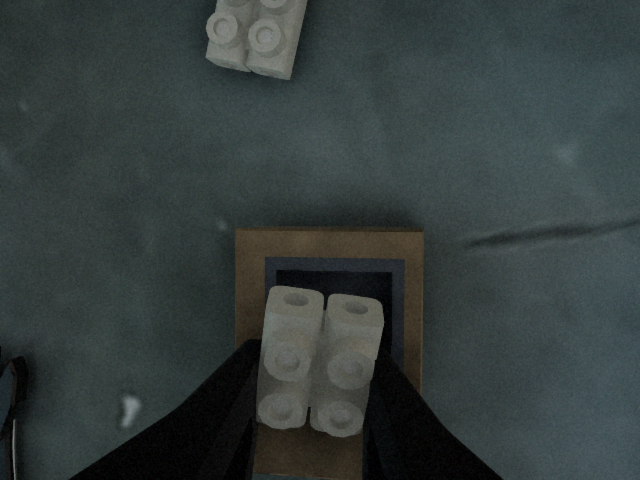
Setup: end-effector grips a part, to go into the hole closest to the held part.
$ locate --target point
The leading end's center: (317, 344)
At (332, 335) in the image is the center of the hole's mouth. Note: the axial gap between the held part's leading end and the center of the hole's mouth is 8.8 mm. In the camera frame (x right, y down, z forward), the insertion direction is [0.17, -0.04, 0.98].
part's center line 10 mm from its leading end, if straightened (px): (307, 357)
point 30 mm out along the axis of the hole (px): (304, 374)
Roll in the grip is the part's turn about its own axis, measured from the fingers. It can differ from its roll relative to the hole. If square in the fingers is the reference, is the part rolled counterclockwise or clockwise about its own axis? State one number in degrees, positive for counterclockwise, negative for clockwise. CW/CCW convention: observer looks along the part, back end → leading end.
-4.7
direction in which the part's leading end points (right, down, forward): [0.03, -0.39, 0.92]
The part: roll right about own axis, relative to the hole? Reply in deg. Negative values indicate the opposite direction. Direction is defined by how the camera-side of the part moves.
9.8
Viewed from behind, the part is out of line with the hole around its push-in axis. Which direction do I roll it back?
Counterclockwise
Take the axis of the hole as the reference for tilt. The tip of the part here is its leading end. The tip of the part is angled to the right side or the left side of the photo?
It is angled to the left side.
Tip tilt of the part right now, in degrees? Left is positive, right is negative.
+7.4°
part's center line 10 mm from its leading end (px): (315, 375)
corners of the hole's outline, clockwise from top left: (276, 269), (392, 272), (390, 403), (276, 396)
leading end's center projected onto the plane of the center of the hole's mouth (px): (325, 335)
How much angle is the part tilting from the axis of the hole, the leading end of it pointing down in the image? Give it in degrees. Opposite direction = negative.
-20.3
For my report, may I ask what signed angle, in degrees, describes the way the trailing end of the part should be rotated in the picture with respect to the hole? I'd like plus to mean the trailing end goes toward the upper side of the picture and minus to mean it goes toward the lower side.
+20.3°
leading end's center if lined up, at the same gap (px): (326, 345)
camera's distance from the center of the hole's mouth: 12.5 cm
